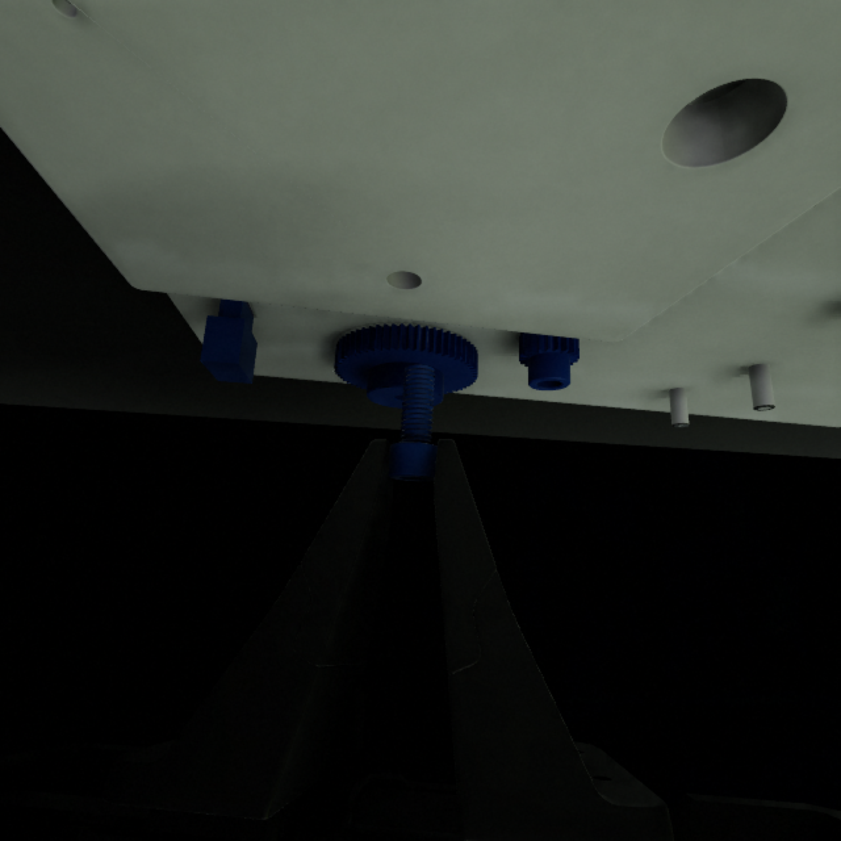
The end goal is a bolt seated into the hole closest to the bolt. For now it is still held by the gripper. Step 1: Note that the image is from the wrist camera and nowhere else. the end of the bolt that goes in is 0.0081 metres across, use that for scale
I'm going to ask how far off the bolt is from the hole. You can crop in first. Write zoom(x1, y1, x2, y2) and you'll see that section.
zoom(260, 200, 590, 530)
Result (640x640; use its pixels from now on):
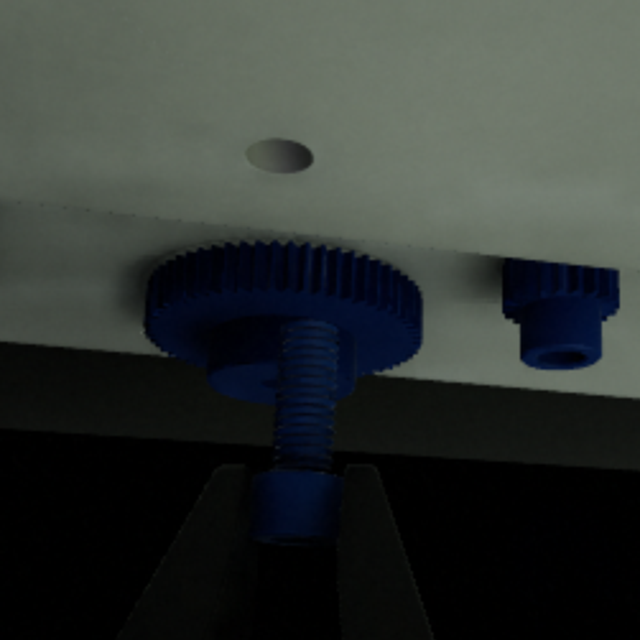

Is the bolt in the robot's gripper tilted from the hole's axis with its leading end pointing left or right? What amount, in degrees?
right, 0.7°

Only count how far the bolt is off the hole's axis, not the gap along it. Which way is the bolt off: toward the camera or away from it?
Away from the camera, 4 mm.

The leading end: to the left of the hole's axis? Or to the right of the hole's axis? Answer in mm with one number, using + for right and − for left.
5

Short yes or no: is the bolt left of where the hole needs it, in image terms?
No

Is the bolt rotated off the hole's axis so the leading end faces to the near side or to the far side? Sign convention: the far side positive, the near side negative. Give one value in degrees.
-1.0

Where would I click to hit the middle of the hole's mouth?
(279, 157)

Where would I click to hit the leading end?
(309, 330)

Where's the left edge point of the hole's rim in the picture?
(245, 155)

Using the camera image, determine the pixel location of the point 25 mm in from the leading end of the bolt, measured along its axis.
(299, 514)

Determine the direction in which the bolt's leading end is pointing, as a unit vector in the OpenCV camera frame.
[0.05, -0.97, 0.23]

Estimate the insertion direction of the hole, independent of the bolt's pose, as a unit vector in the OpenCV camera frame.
[0.04, -0.97, 0.24]

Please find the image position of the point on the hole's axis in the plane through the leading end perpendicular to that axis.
(270, 316)

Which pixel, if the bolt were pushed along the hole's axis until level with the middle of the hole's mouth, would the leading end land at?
(316, 175)
